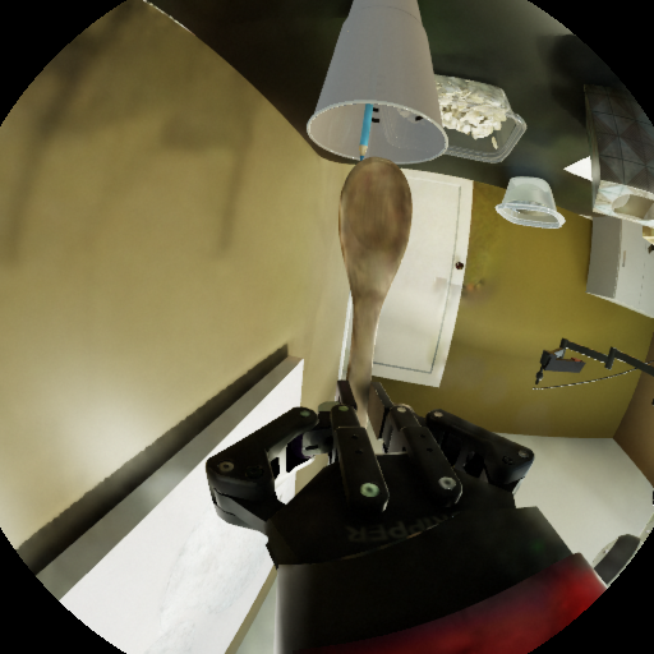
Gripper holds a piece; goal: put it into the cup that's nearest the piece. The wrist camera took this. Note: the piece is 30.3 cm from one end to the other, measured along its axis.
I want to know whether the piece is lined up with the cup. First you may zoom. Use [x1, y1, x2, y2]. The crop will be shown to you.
[230, 0, 550, 320]
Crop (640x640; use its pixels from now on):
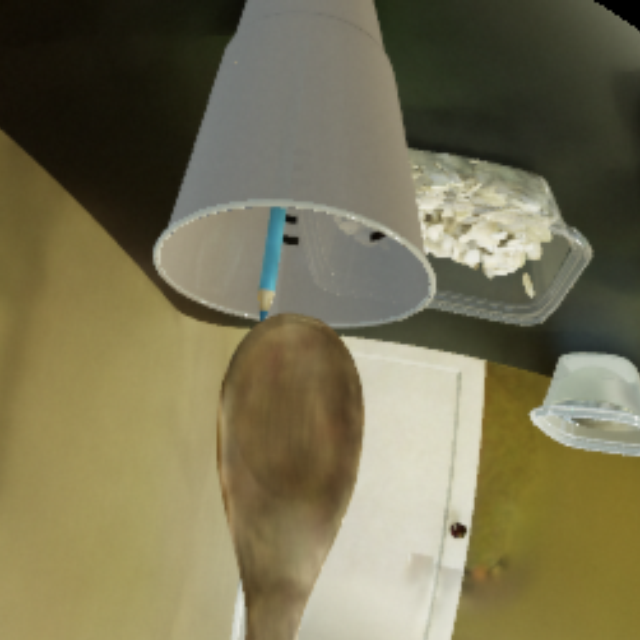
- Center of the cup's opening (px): (294, 278)
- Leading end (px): (301, 317)
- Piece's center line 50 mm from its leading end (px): (293, 462)
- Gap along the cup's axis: 21.0 mm
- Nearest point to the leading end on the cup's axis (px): (289, 329)
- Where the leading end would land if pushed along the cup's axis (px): (305, 262)
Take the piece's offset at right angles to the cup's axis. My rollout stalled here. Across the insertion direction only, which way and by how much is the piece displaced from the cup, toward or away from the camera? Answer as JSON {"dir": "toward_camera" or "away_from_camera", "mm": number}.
{"dir": "toward_camera", "mm": 13.4}
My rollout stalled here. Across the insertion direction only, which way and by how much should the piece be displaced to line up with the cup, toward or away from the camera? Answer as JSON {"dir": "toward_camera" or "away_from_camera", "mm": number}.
{"dir": "away_from_camera", "mm": 13.4}
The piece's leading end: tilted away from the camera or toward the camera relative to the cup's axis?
Away
